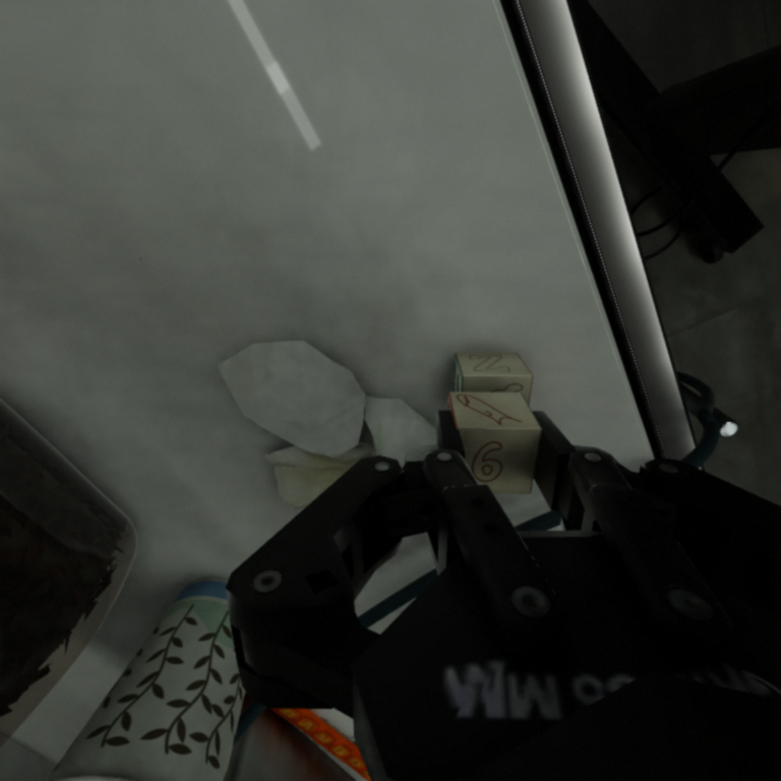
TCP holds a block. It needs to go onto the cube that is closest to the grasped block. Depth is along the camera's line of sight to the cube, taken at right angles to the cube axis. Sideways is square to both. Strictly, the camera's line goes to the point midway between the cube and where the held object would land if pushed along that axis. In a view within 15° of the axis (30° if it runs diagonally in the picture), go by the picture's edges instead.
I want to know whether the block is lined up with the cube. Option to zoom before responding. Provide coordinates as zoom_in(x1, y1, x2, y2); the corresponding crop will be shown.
zoom_in(410, 330, 570, 490)
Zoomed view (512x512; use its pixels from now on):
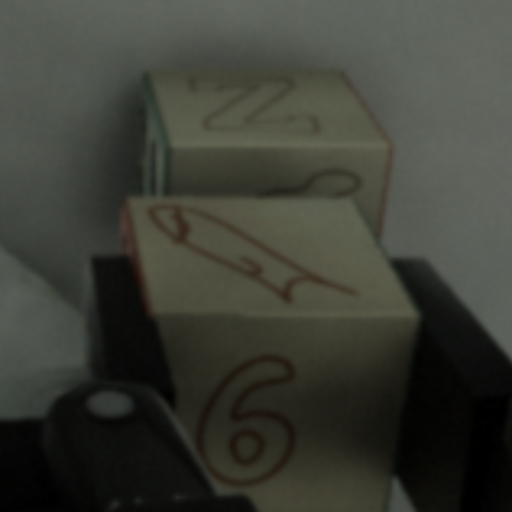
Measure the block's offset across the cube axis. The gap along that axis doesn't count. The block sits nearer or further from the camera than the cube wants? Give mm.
Further, 1.3 mm.
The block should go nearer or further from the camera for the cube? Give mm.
Nearer, 1.3 mm.
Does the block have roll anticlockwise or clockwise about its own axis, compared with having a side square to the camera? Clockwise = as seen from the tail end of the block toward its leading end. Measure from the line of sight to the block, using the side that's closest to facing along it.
clockwise
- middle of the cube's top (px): (270, 243)
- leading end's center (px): (228, 294)
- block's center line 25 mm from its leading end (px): (263, 401)
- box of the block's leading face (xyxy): [111, 195, 355, 386]
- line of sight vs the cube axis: 30.2 degrees
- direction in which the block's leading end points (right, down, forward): [0.03, -0.44, 0.90]
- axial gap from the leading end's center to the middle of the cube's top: 7.0 mm
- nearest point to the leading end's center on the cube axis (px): (280, 268)
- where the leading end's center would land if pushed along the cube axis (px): (220, 268)
